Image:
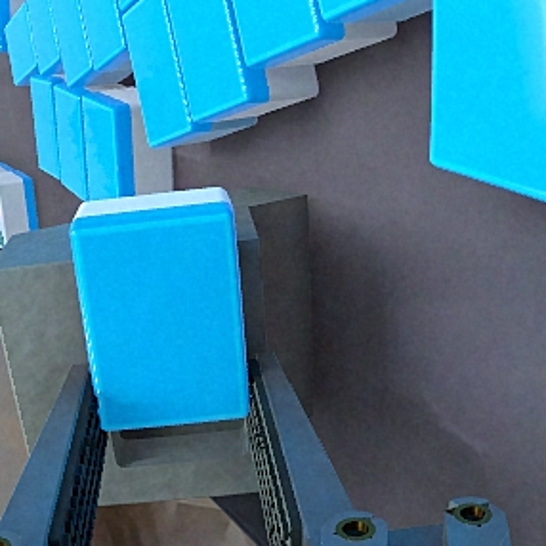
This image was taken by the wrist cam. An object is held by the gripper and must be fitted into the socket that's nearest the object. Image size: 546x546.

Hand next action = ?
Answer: Move the object 3 mm right and 27 mm away from the camera. Then push it straight in.
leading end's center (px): [163, 292]
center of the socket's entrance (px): [171, 381]
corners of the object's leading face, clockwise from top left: [77, 201], [226, 185], [242, 376], [105, 390]
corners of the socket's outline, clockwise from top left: [87, 298], [232, 282], [248, 455], [116, 468]
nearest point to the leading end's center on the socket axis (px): [171, 385]
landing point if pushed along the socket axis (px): [163, 289]
